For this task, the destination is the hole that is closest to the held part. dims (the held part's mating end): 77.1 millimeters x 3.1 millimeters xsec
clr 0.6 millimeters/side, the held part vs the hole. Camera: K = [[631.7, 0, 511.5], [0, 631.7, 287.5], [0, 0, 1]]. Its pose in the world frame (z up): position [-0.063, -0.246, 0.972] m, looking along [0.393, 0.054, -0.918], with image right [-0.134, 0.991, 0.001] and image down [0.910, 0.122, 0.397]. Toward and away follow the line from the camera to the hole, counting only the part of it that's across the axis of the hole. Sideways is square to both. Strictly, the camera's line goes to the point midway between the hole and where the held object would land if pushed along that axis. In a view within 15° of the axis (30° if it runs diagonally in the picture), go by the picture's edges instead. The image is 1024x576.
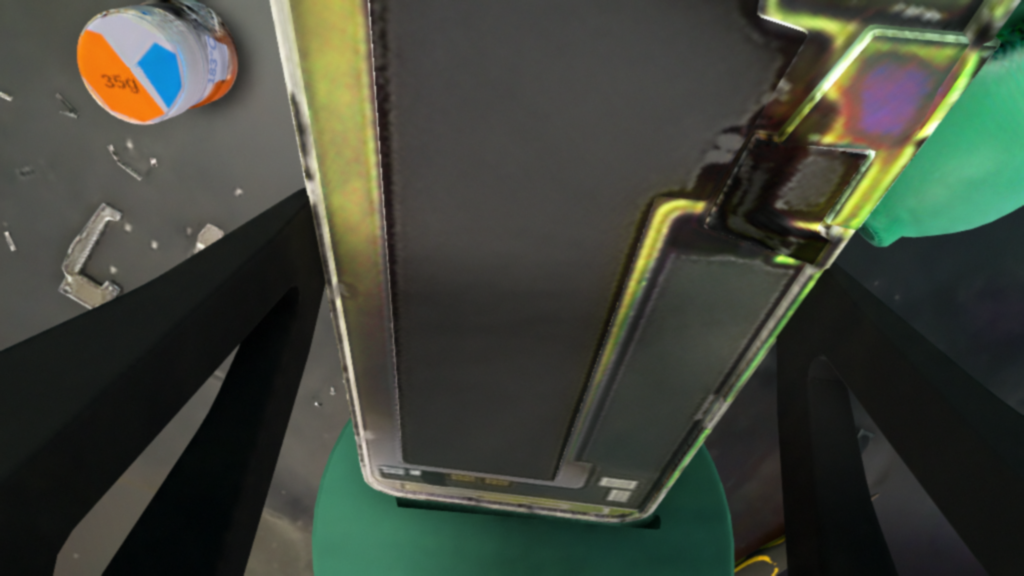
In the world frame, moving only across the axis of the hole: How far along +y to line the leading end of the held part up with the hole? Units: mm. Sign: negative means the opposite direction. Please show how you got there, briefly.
Move right ≈ 7.5 mm, along [0.20, 0.93, 0.31]
Move farther from the camera ≈ 5.4 mm, along [-0.51, 0.37, -0.78]
y: 7.5 × 0.93 + 5.4 × 0.37 = 9.0 mm
=> 9.0

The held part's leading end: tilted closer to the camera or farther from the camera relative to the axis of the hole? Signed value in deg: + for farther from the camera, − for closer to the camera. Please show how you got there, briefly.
If it were straight, the held part would be seen about 15° from end-on
It's seen about 22° from end-on
Its tail end leans 22 - 15 = 7° farther from the camera, so its leading end points closer to the camera
=> -7

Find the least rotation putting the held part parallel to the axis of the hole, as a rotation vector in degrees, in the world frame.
[0, 7, 0]

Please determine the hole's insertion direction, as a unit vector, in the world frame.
[0.84, 0.00, -0.55]

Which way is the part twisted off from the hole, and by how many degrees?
Clockwise, 2°

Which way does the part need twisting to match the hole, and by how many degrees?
Counterclockwise, 2°

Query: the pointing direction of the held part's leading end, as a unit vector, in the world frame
[0.89, 0.00, -0.45]

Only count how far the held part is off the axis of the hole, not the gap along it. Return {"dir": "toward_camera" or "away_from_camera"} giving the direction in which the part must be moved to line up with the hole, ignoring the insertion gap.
{"dir": "away_from_camera"}

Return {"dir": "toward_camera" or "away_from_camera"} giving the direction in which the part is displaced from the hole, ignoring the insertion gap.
{"dir": "toward_camera"}
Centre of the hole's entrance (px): (529, 511)
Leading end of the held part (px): (502, 505)
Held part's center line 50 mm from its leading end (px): (527, 418)
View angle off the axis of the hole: 16°
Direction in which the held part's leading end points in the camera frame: [-0.12, 0.64, 0.76]
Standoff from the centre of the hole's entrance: 11.3 mm
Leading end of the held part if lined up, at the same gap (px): (535, 500)
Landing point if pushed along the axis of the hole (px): (498, 516)
